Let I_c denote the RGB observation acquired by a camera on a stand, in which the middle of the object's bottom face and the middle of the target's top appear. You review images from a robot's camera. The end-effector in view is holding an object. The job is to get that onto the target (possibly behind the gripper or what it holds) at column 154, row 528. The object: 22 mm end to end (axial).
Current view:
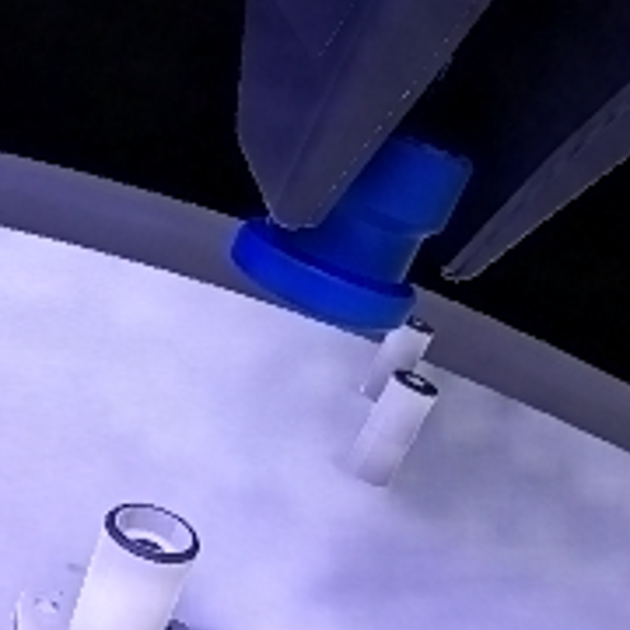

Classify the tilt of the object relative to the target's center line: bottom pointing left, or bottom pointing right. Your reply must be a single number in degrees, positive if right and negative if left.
0
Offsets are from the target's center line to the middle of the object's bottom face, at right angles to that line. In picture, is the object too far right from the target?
Yes
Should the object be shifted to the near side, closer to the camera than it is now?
Yes
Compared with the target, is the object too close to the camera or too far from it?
Too far
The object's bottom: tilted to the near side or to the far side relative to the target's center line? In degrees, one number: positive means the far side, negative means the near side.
1
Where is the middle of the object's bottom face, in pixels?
[315, 290]
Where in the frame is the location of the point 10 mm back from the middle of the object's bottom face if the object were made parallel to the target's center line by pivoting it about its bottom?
[367, 179]
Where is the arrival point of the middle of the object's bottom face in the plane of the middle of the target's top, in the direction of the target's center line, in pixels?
[212, 521]
